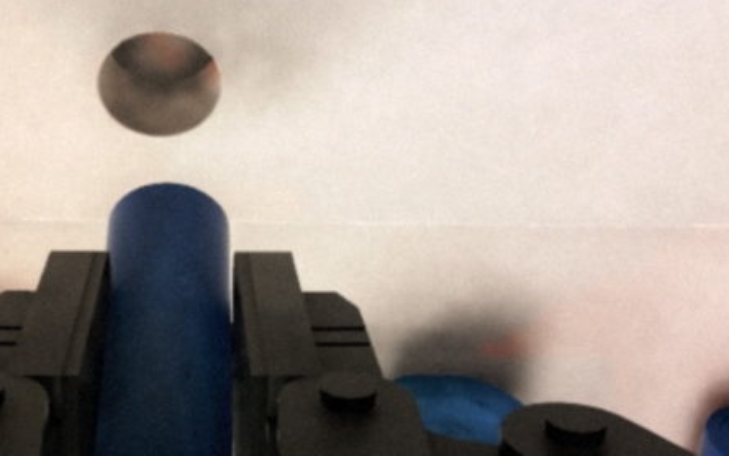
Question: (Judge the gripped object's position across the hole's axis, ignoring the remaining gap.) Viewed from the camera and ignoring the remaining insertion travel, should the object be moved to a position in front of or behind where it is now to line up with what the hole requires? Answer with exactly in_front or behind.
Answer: in_front
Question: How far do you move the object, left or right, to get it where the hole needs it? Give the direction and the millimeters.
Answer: 2.3 mm left
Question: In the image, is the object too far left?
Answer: No
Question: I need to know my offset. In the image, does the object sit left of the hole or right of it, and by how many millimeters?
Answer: Right of it, 2.3 mm
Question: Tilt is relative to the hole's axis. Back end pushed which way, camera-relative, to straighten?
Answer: Toward the camera.
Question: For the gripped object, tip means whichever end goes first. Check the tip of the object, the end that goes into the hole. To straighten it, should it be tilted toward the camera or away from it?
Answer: Away from it
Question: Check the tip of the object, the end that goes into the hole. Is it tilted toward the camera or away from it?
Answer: Toward the camera
